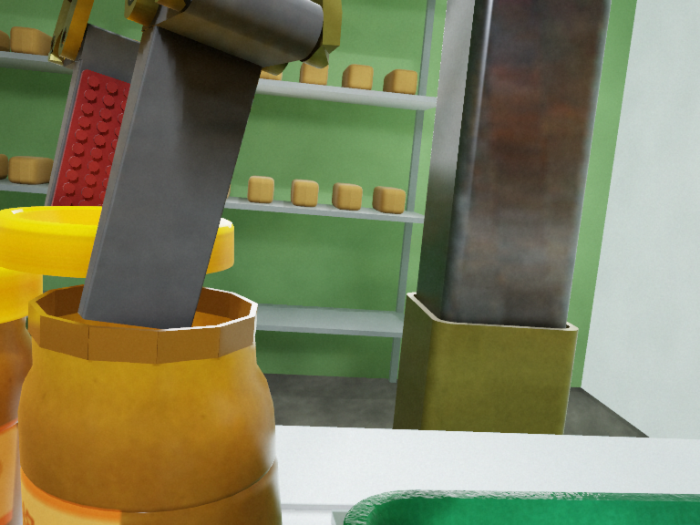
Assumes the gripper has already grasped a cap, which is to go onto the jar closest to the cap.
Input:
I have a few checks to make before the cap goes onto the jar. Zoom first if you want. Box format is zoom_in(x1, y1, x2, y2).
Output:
zoom_in(0, 50, 420, 470)
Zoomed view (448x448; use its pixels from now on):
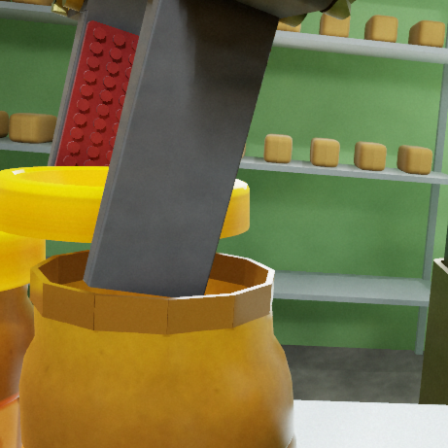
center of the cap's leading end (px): (125, 221)
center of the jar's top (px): (159, 269)
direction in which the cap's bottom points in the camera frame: [-0.07, 0.99, 0.14]
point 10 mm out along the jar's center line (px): (161, 225)
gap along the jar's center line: 0.008 m
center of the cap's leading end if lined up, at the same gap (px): (161, 235)
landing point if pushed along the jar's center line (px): (124, 253)
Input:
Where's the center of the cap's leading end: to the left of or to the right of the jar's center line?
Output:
left
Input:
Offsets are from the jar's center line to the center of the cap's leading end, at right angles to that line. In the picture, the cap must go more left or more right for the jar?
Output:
More right
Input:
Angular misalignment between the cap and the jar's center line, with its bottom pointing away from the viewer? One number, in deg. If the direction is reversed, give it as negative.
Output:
0
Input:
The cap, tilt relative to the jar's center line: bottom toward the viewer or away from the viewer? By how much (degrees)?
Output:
0°
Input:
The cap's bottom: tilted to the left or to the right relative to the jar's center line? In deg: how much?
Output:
right, 1°
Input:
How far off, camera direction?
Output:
16 mm too far from the camera.
